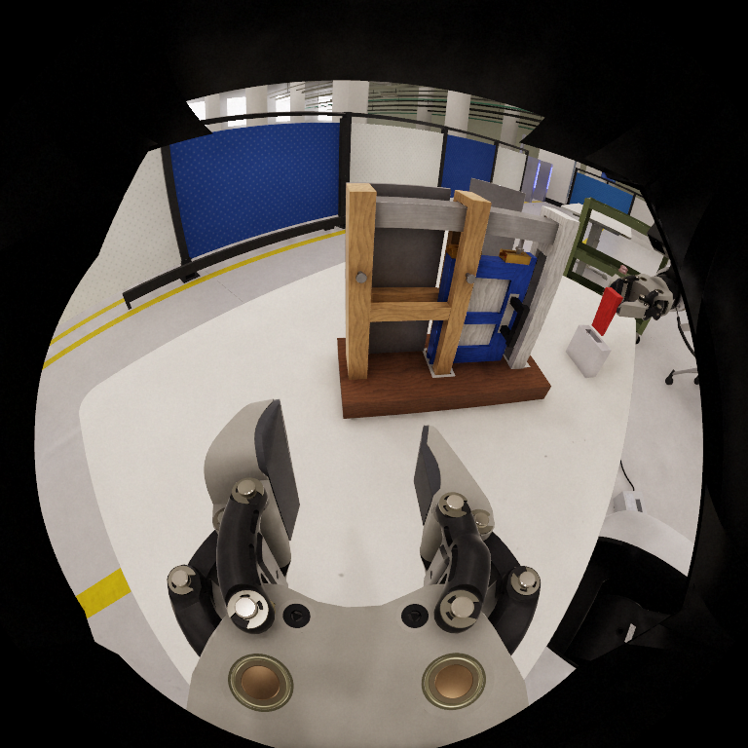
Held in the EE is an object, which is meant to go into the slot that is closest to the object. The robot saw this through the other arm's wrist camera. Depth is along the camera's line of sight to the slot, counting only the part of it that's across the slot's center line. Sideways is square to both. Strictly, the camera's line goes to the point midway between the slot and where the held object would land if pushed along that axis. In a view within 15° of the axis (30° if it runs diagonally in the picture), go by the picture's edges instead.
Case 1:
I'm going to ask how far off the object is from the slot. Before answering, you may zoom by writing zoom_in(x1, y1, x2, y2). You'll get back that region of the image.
zoom_in(550, 260, 650, 360)
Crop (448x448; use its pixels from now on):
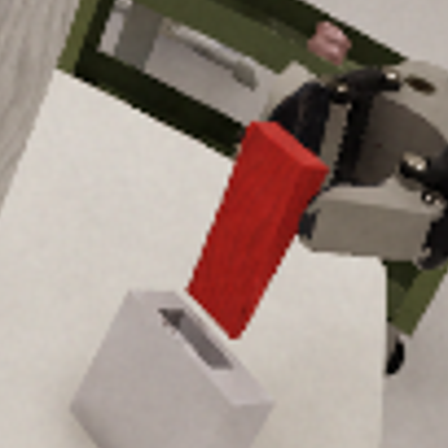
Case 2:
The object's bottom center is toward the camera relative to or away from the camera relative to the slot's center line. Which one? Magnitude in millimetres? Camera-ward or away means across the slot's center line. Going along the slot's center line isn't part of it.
Can't tell exactly from this view: somewhere between 6.0 mm toward and 10.0 mm away. I'd look again from closer, or from another side.
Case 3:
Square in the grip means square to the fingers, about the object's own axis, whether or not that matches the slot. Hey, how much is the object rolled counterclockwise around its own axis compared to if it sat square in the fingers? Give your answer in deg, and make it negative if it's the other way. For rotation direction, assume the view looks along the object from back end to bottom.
-0.7
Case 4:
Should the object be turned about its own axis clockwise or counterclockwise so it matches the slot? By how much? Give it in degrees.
counterclockwise, 0.8°
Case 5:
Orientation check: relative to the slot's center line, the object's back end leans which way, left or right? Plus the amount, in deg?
left, 1.4°
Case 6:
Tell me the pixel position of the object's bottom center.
(211, 315)
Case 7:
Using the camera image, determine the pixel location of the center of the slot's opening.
(196, 338)
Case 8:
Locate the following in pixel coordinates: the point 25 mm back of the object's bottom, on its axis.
(240, 254)
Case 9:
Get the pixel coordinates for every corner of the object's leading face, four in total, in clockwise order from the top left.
(183, 291), (193, 291), (240, 341), (230, 341)
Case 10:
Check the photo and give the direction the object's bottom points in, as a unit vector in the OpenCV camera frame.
[-0.02, 0.73, 0.69]
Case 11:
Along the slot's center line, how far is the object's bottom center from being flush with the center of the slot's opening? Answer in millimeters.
9.3 mm
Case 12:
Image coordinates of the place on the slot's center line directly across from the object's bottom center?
(207, 316)
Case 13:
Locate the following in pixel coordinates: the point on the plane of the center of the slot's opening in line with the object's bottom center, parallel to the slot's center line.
(200, 337)
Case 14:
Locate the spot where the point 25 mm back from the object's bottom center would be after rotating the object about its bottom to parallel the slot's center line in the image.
(242, 255)
